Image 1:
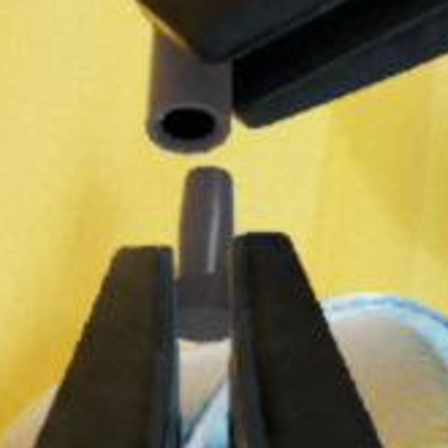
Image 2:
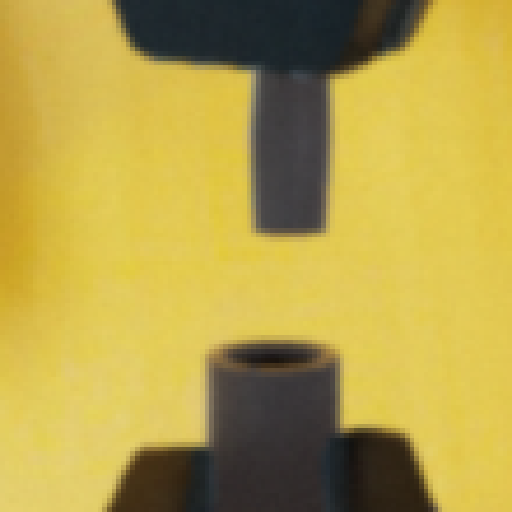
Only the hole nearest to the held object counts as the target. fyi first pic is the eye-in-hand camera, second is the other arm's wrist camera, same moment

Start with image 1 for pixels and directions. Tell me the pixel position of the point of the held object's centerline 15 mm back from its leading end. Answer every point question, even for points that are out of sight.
(202, 315)
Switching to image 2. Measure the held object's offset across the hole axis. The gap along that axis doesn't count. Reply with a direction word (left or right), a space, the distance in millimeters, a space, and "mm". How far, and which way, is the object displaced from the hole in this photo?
right 0.9 mm
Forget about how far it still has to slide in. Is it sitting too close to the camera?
Yes
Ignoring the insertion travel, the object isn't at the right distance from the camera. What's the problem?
It's too close to the camera.
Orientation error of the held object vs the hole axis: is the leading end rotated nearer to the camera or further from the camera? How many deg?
0 deg
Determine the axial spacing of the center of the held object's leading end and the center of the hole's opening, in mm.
8.2 mm
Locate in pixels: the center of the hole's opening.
(272, 355)
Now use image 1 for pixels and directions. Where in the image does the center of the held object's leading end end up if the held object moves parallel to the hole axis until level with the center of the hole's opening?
(211, 115)
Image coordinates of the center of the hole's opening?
(188, 128)
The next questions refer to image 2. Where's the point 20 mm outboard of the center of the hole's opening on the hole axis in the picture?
(279, 37)
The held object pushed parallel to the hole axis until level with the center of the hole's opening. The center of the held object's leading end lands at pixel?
(287, 366)
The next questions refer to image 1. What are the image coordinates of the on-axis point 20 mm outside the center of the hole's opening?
(177, 295)
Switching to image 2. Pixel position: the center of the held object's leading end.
(290, 231)
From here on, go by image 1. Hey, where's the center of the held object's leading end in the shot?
(208, 180)
